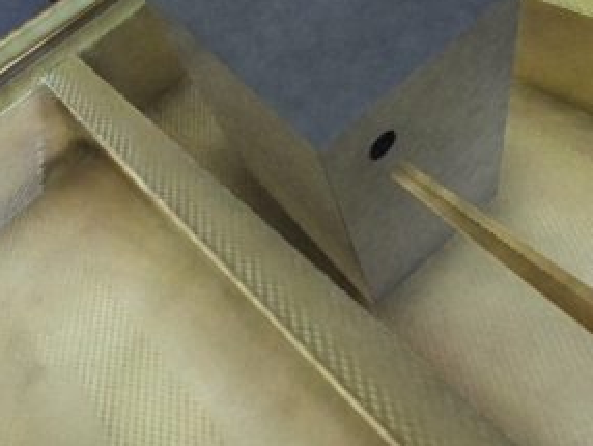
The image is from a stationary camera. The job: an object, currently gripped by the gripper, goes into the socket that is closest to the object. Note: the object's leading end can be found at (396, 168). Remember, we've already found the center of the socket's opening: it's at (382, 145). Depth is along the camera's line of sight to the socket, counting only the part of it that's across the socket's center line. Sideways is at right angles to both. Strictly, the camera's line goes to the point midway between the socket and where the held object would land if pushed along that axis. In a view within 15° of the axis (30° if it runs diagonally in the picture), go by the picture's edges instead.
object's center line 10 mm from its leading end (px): (457, 212)
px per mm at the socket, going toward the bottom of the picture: 6.7
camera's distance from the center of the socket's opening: 8.2 cm
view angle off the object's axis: 69 degrees
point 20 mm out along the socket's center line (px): (500, 238)
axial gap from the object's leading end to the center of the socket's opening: 4.3 mm
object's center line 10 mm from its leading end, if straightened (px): (454, 214)
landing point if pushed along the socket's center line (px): (375, 150)
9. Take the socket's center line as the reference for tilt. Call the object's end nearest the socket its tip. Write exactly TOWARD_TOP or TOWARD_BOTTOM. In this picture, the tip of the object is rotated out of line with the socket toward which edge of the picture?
TOWARD_BOTTOM
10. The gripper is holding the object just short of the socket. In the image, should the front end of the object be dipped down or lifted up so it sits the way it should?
up
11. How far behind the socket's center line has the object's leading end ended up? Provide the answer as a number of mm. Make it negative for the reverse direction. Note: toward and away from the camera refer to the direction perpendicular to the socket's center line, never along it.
-0.9
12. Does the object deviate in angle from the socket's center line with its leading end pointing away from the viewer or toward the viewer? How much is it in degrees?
2 degrees toward
